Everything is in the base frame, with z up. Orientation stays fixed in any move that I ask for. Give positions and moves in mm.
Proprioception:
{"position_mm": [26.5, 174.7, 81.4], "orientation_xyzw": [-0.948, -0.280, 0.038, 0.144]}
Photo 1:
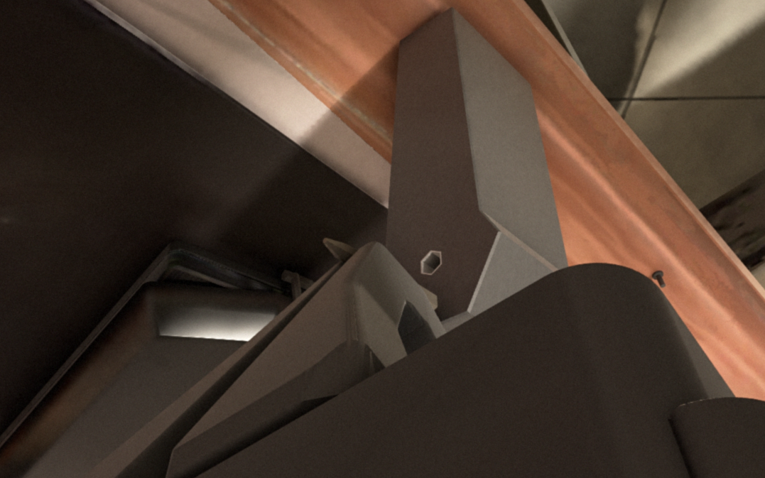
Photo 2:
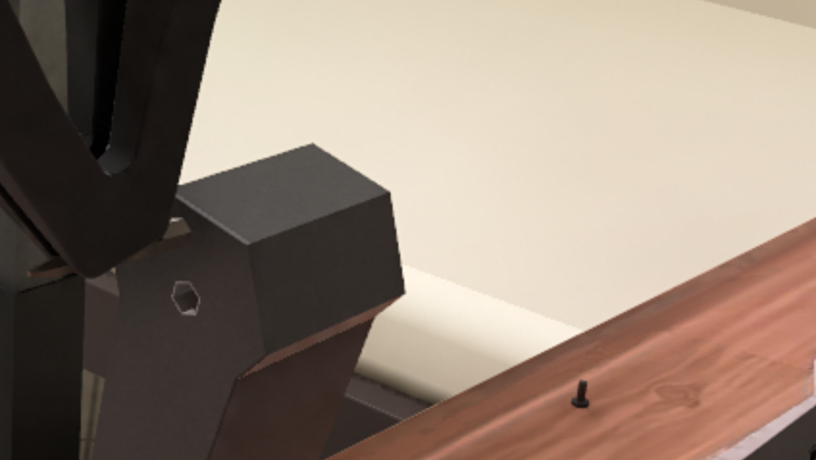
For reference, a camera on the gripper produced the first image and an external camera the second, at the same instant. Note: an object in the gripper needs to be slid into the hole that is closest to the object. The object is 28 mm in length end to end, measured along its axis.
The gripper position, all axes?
[26.5, 174.7, 81.4]
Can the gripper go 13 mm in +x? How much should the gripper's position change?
[13.0, 0.0, 0.0]
